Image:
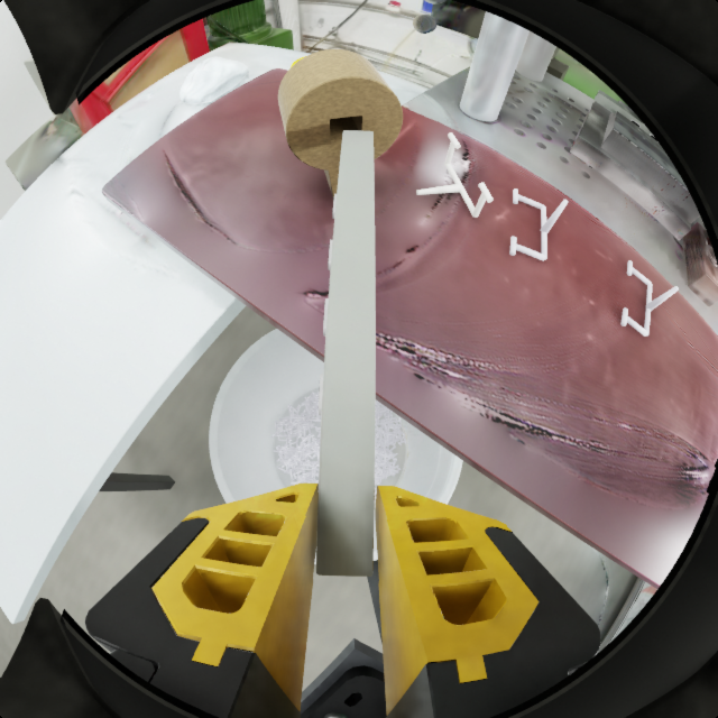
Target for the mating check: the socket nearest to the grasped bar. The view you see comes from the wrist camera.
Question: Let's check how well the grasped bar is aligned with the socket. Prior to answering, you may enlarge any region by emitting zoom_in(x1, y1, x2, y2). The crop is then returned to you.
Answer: zoom_in(300, 100, 420, 220)
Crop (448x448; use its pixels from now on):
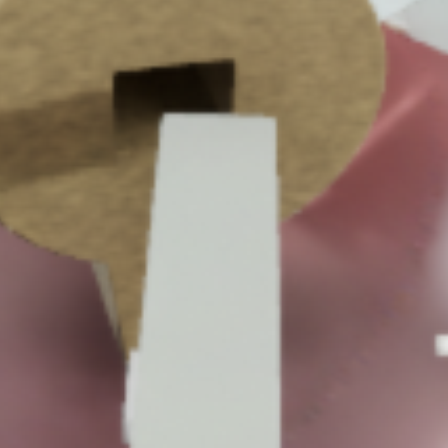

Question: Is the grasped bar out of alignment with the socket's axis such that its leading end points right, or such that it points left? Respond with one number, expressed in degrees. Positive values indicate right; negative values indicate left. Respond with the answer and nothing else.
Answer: 14

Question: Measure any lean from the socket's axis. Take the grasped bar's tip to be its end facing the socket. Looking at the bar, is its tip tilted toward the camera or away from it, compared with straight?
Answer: away
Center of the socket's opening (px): (173, 104)
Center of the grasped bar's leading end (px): (217, 148)
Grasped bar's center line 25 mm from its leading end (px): (213, 253)
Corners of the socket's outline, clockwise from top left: (112, 72), (235, 58), (230, 136), (114, 151)
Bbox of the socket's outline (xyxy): [112, 58, 235, 151]
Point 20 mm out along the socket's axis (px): (208, 182)
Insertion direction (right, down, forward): [-0.25, -0.92, 0.29]
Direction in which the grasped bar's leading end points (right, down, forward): [0.02, -0.93, 0.37]
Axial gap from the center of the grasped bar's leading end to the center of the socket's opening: 0.0130 m
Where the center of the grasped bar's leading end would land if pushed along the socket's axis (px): (194, 99)
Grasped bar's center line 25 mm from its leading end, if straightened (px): (268, 259)
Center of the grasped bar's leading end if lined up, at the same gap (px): (196, 154)
